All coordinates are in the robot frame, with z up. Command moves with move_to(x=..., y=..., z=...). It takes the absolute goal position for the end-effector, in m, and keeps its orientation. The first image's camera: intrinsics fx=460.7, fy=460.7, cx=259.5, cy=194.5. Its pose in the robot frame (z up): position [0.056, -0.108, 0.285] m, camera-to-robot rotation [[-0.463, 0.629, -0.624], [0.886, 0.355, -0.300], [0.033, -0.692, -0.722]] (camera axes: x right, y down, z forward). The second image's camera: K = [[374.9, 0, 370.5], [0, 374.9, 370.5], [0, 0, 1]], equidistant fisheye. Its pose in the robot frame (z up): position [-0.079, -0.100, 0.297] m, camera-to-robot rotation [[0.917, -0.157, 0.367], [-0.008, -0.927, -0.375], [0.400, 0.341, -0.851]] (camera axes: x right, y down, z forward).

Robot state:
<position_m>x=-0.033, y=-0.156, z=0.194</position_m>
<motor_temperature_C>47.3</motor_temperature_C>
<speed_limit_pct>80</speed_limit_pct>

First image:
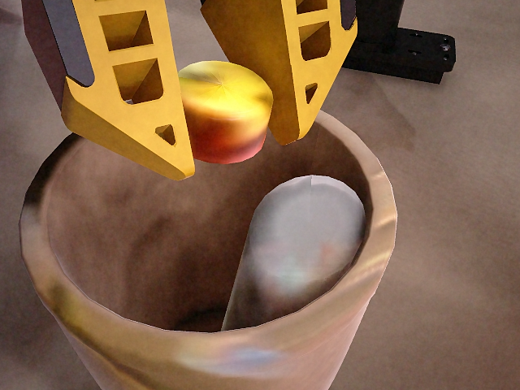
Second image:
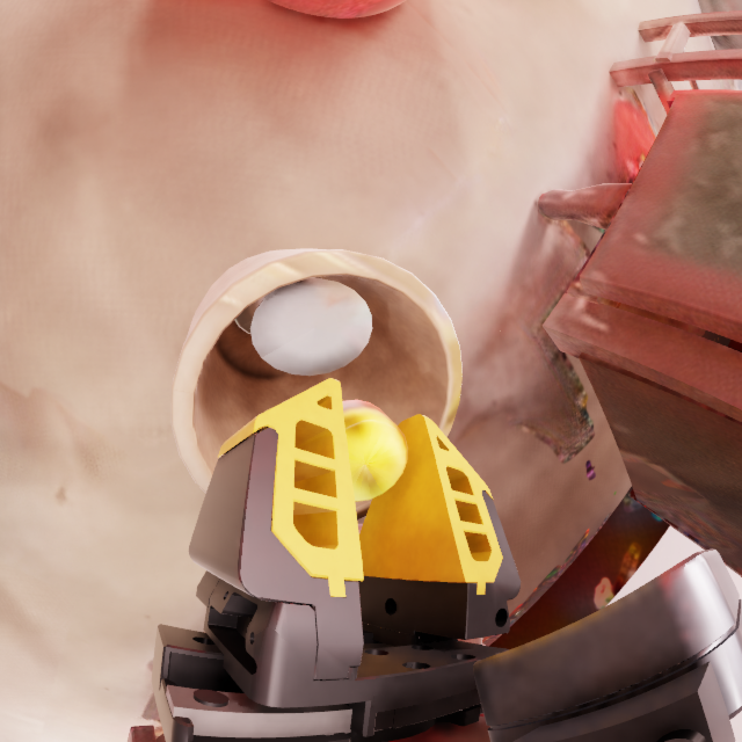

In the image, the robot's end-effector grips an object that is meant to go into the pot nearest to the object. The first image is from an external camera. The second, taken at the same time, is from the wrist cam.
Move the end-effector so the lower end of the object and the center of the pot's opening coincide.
move_to(x=-0.031, y=-0.157, z=0.171)
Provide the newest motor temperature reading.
47.3 C
